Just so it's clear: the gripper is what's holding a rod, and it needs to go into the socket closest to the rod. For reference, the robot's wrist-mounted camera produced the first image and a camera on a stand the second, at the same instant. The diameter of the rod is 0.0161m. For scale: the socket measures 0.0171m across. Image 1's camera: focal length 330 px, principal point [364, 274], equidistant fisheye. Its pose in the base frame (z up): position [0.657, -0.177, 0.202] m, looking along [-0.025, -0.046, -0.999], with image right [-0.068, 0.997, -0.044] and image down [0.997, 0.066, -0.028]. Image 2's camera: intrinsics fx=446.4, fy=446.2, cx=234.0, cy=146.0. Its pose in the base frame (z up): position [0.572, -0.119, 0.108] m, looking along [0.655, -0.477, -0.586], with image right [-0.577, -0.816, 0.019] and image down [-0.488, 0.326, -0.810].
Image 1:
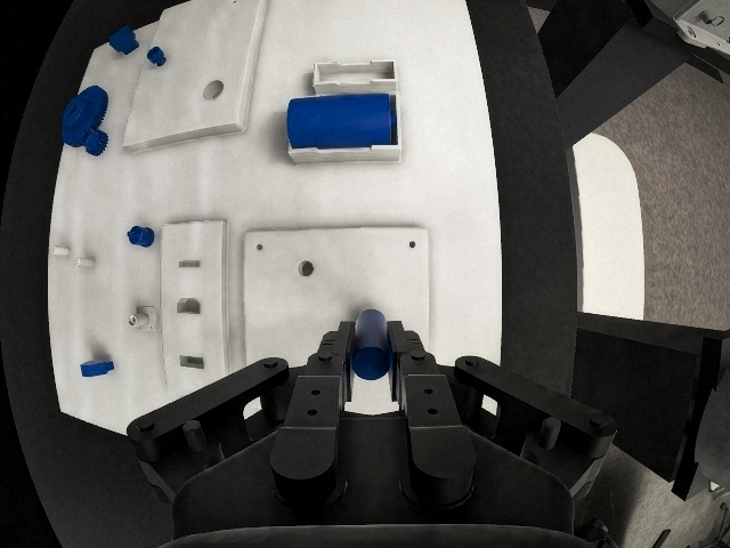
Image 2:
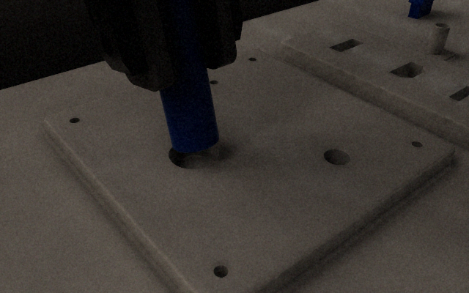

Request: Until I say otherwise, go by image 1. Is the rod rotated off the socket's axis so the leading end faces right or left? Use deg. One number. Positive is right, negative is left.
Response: -1
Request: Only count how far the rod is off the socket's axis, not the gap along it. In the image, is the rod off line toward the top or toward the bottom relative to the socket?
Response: Toward the top
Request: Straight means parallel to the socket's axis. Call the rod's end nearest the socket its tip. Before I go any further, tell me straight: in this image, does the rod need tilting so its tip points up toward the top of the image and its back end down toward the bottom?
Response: No
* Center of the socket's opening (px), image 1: [371, 324]
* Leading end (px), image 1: [371, 322]
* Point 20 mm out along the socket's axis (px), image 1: [370, 329]
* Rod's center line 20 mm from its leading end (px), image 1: [371, 336]
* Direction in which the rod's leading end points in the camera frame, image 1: [0.02, -0.21, 0.98]
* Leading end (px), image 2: [196, 142]
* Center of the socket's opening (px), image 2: [194, 153]
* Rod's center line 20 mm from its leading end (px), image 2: [184, 86]
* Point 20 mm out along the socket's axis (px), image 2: [192, 103]
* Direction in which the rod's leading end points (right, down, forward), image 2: [0.15, 0.89, 0.43]
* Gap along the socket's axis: 5.7 mm
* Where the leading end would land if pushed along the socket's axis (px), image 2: [196, 155]
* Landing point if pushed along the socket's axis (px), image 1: [371, 321]
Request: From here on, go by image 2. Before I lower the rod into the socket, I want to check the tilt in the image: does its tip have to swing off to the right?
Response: No
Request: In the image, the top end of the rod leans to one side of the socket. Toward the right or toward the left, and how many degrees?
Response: Toward the left, 9°
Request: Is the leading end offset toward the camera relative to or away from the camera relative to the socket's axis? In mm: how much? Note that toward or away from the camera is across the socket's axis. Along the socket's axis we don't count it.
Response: Toward, 1.6 mm
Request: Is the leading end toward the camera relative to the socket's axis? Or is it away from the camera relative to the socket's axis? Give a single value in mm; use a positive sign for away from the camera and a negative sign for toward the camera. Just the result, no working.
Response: -1.6
